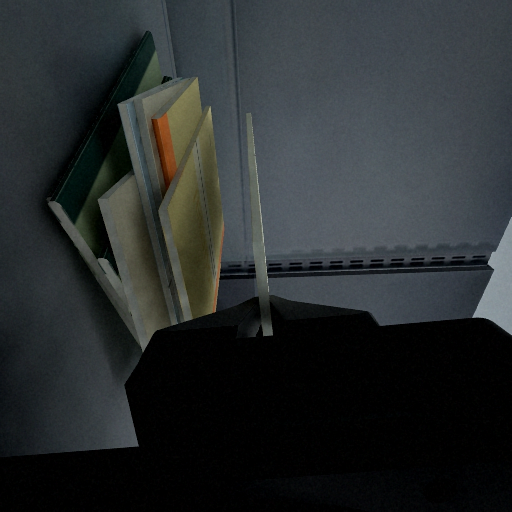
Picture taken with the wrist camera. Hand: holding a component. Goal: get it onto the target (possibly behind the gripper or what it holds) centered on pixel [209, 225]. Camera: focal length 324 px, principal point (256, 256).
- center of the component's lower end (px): (257, 241)
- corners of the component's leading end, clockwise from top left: (246, 113), (259, 241), (272, 413), (252, 242)
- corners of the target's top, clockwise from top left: (210, 104), (224, 231), (207, 384), (168, 209)
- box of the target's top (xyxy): [168, 104, 224, 384]
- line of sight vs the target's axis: 82°
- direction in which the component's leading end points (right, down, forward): [-1.00, 0.09, 0.03]
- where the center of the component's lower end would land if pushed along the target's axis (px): (207, 243)
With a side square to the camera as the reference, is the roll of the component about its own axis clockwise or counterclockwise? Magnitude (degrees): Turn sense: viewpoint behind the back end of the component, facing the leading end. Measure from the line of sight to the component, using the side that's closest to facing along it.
counterclockwise, 35°
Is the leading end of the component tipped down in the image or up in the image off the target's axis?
down
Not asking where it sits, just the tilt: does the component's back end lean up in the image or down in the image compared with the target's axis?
up
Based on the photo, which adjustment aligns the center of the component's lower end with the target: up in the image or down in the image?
up
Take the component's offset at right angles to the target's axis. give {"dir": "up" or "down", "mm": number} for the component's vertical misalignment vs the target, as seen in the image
{"dir": "down", "mm": 11}
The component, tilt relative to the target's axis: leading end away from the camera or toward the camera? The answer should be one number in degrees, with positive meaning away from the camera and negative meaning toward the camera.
1
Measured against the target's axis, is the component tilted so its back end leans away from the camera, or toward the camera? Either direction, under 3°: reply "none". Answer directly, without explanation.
none
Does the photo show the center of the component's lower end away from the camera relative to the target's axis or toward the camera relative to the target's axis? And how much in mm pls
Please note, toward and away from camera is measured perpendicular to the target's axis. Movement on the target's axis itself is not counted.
Hard to tell from this view: probably between 21 mm toward and 4 mm toward. A closer look or another angle would help.
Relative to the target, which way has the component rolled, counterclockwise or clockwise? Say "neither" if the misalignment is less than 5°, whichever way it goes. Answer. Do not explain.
neither
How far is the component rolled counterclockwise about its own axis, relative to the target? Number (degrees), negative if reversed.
0
